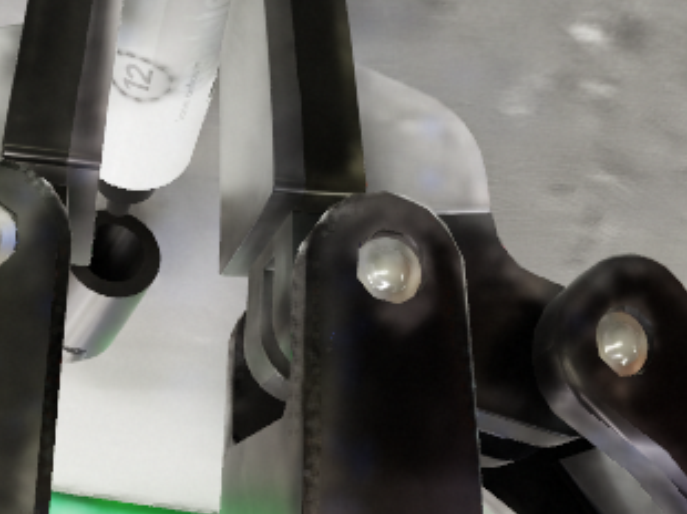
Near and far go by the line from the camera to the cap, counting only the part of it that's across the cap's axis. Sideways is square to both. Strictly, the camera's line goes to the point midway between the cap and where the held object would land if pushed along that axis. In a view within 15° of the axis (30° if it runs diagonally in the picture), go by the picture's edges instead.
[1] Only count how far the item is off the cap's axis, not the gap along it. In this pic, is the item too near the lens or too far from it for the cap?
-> Too far
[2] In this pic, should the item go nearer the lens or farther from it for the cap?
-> Nearer
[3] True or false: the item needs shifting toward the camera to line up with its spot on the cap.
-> True
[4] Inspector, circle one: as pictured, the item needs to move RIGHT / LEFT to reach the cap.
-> Right
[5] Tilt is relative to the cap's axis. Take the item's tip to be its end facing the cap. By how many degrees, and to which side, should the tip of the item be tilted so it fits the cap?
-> 7° to the left
